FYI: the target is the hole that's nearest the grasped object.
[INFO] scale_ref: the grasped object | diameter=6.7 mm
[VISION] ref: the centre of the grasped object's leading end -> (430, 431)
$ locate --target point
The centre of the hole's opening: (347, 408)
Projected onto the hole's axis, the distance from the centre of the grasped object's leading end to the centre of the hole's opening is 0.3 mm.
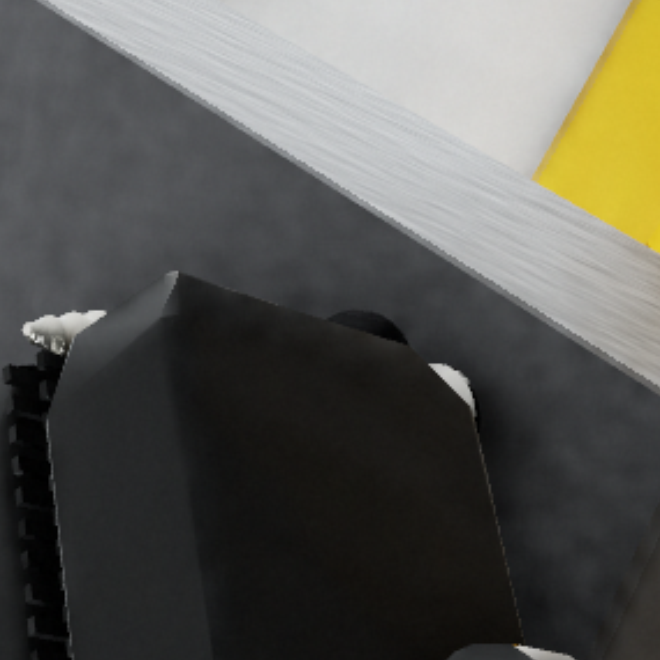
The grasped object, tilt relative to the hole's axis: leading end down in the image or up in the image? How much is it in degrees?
3° down
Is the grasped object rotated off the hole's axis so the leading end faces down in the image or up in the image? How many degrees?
3° down
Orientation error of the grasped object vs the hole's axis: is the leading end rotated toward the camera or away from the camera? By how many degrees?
0°
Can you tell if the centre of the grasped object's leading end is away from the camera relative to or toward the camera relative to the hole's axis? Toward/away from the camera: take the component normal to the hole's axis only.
Toward
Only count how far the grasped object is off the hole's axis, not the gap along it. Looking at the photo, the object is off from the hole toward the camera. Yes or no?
Yes
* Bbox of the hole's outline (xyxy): [277, 309, 420, 508]
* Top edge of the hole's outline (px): (364, 309)
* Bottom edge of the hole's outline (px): (329, 508)
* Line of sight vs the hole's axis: 46°
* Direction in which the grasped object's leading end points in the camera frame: [0.67, 0.21, 0.71]
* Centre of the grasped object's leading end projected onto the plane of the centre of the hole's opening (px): (435, 432)
